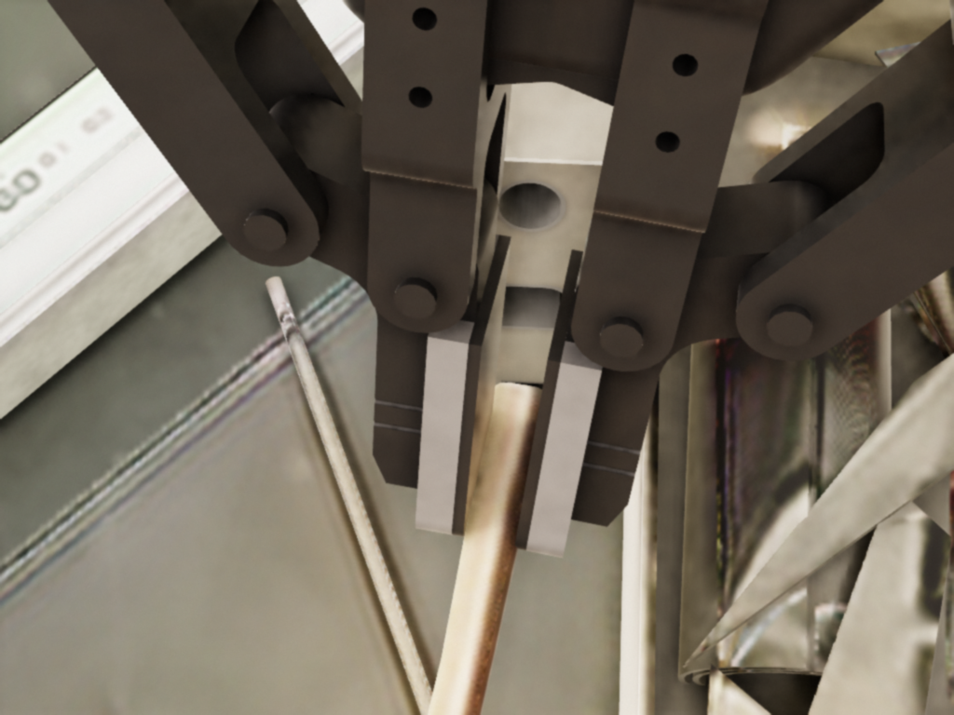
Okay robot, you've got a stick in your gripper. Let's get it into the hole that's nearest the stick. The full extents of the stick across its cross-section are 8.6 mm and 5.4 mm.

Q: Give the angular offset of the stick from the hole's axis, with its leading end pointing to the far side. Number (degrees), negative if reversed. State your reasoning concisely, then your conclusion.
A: If it were straight, the stick would be seen about 50° from end-on
It's seen about 50° from end-on
Its rear end leans 50 - 50 = 0°
Answer: 0
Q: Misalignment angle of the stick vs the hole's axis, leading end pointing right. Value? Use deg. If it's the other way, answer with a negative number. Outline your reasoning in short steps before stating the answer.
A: Leading end at (521,393)
50 mm back along its center line: (455,689)
If it were straight, that would be at (505,698)
The difference has a component of 49.7 px left
At about 7.94 px/mm, that's 49.7 / 7.94 = 6.3 mm
Its rear end leans asin(6.3 / 50) = 7° that way, so its leading end points right
Answer: 7
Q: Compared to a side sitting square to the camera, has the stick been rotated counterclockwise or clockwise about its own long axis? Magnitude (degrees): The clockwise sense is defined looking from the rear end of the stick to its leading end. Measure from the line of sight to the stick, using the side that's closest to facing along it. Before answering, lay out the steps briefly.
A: Across its leading end, its midline runs from (492,389) to (550,398)
Square to the camera, that would run from (493,387) to (550,400)
So it's rolled about 5° counterclockwise
Answer: counterclockwise, 5 degrees
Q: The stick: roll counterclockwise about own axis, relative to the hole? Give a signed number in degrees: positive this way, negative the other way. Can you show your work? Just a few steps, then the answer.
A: Across its leading end, its midline runs from (492,389) to (550,398)
Matched to the hole, that would run from (492,389) to (550,397)
So it's rolled about 1° clockwise
Answer: -1
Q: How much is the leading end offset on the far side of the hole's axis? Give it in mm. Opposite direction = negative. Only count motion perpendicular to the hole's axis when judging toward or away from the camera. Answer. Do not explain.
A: 1.8
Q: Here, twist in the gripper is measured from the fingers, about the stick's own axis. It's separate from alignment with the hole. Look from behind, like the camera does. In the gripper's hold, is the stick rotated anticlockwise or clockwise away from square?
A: It's rotated anticlockwise by 2 degrees.
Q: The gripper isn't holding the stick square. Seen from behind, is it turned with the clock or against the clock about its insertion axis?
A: It's turned against the clock.
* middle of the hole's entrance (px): (526,307)
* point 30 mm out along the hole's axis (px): (517,464)
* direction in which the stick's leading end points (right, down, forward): [0.18, -0.73, 0.66]
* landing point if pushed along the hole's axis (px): (526,315)
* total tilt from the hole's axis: 7 degrees
